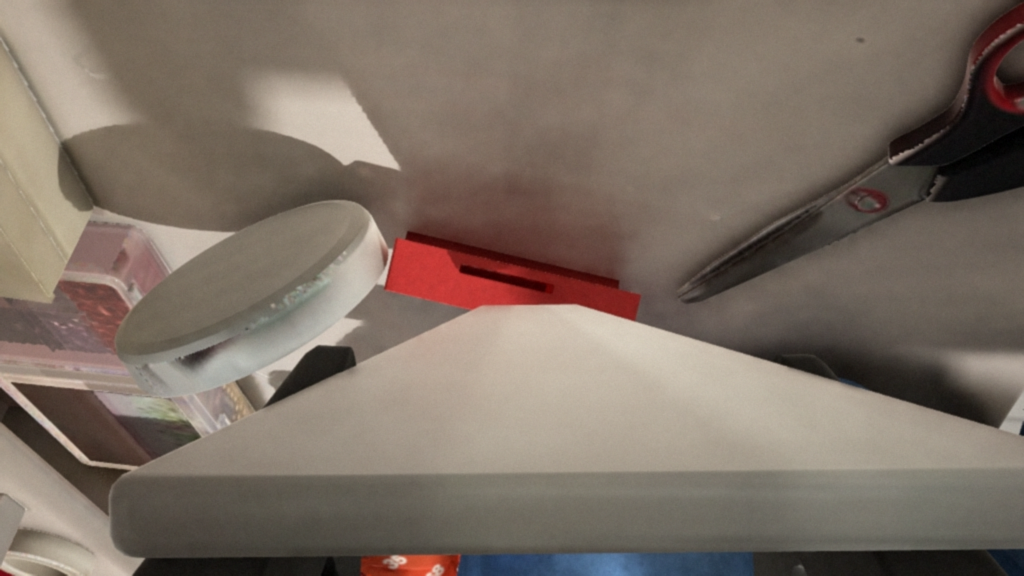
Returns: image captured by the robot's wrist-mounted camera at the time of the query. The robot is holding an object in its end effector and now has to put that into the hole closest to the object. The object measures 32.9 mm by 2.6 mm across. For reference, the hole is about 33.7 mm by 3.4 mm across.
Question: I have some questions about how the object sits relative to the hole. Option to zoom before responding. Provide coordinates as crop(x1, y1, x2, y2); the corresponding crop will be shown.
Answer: crop(370, 160, 620, 410)
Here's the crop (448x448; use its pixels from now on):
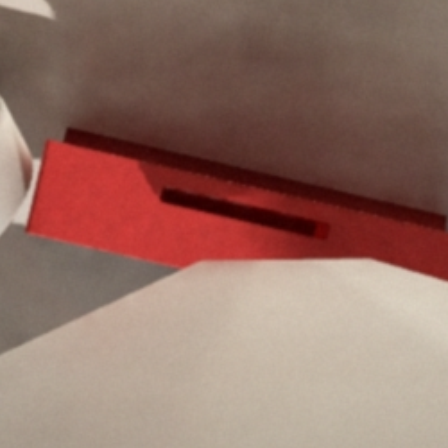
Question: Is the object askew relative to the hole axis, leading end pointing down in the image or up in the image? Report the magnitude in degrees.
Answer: 0 deg
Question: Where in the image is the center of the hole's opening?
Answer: (245, 212)
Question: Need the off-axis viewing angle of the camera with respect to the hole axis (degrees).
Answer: 3
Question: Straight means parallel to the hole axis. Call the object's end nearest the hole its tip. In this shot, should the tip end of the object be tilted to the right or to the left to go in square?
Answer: It should be tilted to the left.
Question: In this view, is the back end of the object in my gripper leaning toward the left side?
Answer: Yes
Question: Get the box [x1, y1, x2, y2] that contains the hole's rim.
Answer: [158, 184, 331, 240]
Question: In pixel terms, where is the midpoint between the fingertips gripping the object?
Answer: (341, 432)
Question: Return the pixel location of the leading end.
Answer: (285, 266)
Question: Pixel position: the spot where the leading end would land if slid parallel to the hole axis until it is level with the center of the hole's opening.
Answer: (281, 264)
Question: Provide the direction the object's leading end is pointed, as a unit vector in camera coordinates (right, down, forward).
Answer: [0.01, 0.00, 1.00]
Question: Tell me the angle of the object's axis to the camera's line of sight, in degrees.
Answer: 1
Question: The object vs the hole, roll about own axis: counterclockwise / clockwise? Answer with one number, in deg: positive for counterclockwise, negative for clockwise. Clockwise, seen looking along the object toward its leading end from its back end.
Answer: 14
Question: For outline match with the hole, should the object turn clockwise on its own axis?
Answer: yes
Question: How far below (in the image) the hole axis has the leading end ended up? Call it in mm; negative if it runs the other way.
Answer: 10.1
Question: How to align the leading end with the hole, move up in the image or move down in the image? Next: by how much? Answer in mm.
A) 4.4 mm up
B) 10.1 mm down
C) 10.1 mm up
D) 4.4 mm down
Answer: C
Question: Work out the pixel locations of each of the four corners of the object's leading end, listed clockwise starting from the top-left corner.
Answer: (198, 260), (373, 258), (373, 272), (198, 274)
